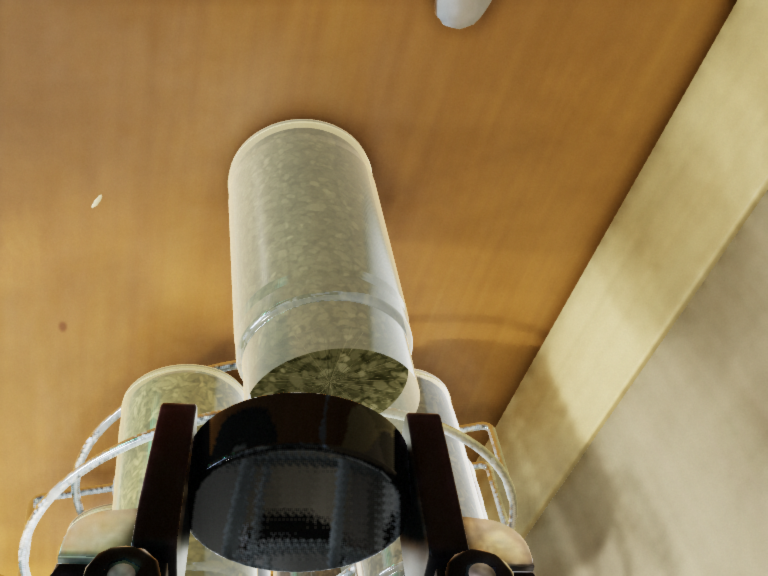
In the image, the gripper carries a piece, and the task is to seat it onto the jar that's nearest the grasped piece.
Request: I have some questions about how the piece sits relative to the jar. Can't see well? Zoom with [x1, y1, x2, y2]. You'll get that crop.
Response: [60, 116, 520, 576]
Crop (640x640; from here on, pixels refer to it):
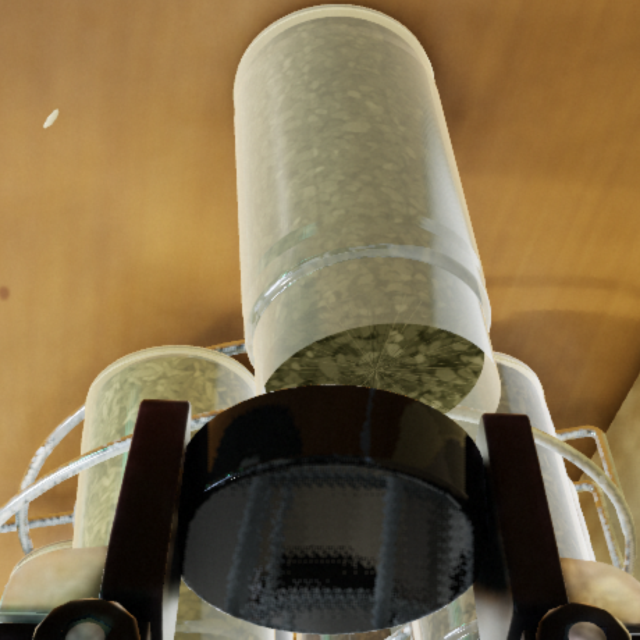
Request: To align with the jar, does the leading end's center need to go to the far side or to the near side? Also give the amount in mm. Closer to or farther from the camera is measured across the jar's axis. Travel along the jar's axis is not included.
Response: 4 mm to the far side
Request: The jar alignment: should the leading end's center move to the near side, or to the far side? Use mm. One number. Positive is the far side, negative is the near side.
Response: 4
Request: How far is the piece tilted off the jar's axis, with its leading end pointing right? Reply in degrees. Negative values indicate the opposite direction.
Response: 6
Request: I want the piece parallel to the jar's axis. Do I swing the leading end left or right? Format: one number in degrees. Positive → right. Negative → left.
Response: -6
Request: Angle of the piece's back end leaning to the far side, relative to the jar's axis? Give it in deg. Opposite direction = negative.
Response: -1
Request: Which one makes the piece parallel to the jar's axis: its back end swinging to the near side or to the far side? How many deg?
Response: 1° to the far side
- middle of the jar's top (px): (375, 369)
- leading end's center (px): (333, 481)
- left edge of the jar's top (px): (262, 385)
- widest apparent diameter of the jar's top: 223 px
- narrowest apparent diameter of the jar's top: 142 px
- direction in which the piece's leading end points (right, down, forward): [-0.05, -0.68, 0.73]
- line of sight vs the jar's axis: 50°
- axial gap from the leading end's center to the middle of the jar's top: 23 mm
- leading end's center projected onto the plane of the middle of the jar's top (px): (321, 362)
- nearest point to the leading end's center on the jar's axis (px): (392, 487)
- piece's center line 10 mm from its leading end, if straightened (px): (339, 540)
